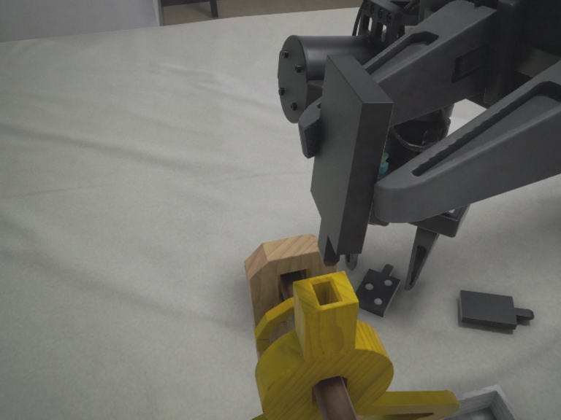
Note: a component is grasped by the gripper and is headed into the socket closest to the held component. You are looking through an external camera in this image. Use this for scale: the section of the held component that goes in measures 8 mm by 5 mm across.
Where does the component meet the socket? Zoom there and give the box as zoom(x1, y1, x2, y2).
zoom(220, 160, 430, 370)
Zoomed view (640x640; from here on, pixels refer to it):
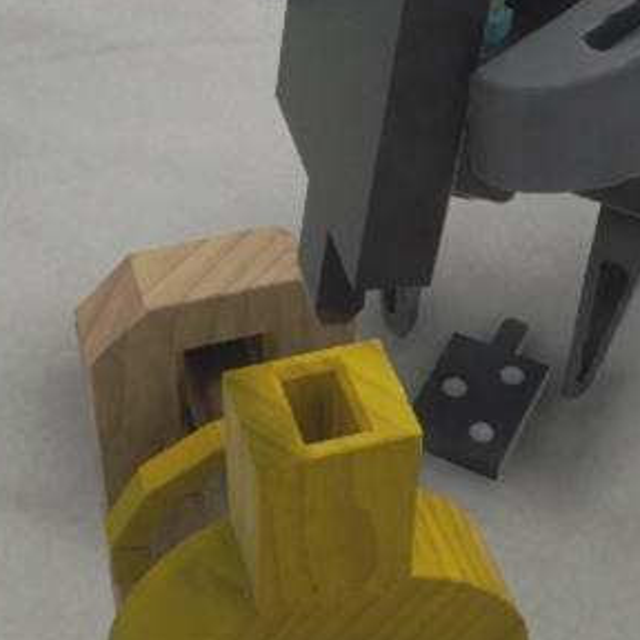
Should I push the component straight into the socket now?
Not yet. Tilt the component's rear end 6° left and 4° closer to the camera, pivoting on its lower end. Twist it 4° counterclockwise, as seen from its rear end. Shift the component 0.5 mm left and 1.5 mm farther from the camera. Then guide it straight in.
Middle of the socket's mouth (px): (320, 400)
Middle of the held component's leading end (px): (326, 305)
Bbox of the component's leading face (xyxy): [298, 281, 355, 331]
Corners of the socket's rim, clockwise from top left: (274, 373), (337, 359), (367, 428), (302, 443)
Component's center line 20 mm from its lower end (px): (353, 140)
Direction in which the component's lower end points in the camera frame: [-0.07, 0.81, 0.58]
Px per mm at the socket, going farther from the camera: 7.2
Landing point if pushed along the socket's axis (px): (324, 411)
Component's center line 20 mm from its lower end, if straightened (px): (329, 149)
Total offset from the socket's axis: 1.6 mm
